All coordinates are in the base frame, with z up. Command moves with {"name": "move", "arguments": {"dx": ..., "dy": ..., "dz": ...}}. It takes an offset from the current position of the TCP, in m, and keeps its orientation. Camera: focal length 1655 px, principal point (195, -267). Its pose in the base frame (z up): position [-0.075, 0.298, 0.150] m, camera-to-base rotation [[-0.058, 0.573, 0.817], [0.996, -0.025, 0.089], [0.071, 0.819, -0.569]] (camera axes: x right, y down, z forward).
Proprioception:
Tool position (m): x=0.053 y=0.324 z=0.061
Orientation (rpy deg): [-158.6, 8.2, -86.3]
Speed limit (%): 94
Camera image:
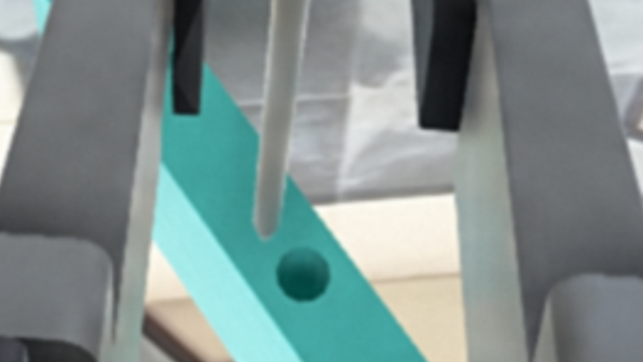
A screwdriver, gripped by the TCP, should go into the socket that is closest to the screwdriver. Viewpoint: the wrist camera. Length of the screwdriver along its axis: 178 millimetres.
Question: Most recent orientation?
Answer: [-158.6, 8.2, -86.3]

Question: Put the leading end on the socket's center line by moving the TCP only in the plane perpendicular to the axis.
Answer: {"name": "move", "arguments": {"dx": 0.000, "dy": 0.006, "dz": 0.003}}
